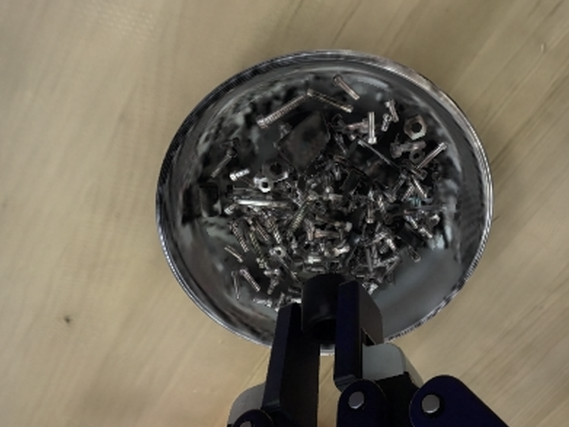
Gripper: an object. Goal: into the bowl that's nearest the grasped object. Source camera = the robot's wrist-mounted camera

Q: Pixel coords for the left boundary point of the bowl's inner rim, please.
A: (162, 233)
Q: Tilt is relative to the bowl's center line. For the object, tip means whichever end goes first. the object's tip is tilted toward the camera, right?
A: yes
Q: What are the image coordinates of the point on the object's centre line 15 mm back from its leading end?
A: (330, 324)
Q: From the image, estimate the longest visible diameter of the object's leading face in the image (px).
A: 53 px
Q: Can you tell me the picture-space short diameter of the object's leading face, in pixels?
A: 33 px
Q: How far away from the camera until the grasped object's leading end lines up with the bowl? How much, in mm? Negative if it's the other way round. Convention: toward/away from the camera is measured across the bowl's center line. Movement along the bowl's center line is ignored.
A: -13.2
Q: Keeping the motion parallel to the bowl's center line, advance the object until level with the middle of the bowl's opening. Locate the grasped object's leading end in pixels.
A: (327, 256)
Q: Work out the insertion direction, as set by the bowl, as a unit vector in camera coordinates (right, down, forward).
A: [-0.07, -0.38, 0.92]
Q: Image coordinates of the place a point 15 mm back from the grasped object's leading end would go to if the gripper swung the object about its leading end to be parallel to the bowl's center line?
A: (328, 317)
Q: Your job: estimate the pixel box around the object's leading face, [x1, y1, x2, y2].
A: [301, 272, 354, 306]
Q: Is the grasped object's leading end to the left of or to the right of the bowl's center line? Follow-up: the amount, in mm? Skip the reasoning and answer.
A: left, 1.0 mm
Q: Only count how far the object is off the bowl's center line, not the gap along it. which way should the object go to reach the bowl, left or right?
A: right
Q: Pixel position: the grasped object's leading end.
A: (327, 290)
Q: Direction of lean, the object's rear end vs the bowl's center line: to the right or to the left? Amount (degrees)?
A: right, 2°
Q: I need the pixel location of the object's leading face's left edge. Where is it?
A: (301, 292)
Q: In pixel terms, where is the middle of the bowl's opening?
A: (329, 229)
